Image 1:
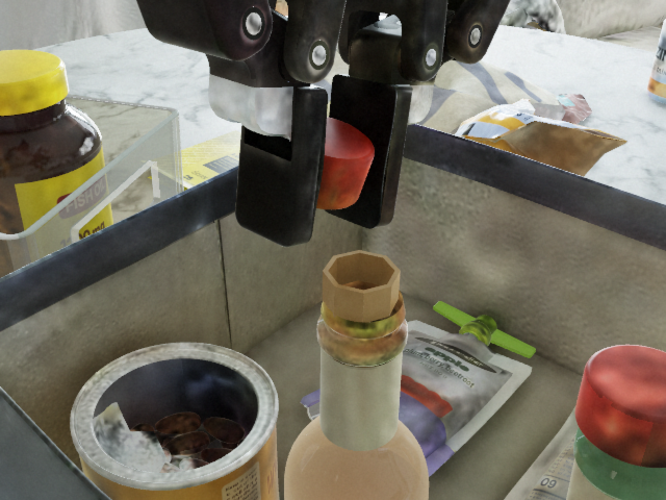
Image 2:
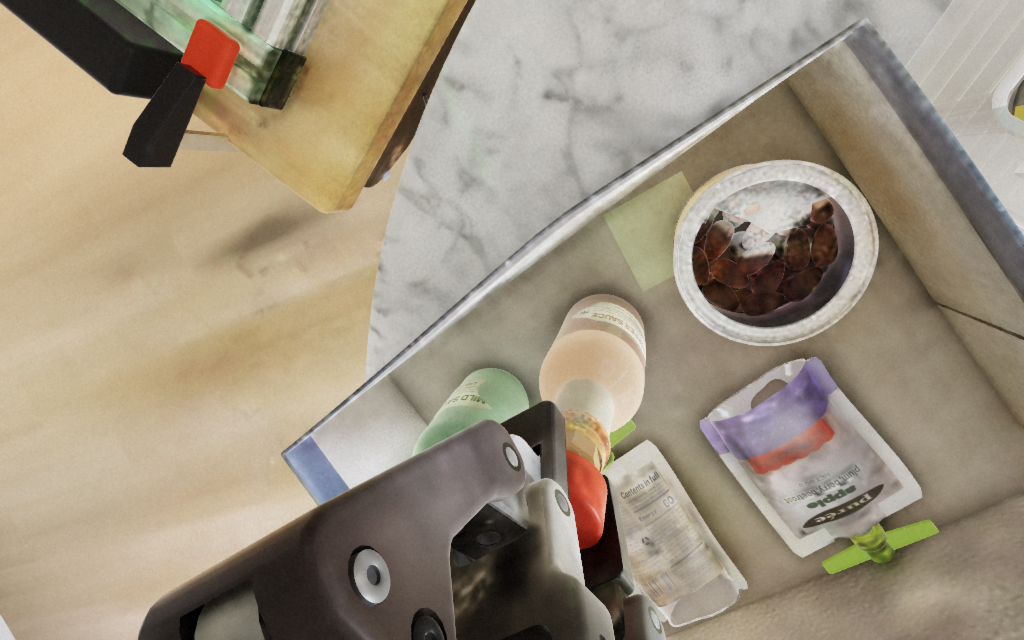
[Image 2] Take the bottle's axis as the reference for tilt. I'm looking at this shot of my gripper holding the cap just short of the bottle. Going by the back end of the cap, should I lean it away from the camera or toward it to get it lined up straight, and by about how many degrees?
Toward the camera, 15°
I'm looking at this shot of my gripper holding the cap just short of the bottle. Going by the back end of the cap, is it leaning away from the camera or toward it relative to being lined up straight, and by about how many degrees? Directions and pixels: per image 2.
Away from the camera, 15°
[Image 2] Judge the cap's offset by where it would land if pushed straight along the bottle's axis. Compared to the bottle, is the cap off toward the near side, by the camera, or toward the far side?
Toward the near side, 12.9 mm.
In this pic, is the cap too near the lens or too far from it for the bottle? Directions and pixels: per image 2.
Too near
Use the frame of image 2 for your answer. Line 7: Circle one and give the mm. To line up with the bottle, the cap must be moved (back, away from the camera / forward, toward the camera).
Back, away from the camera, 12.9 mm
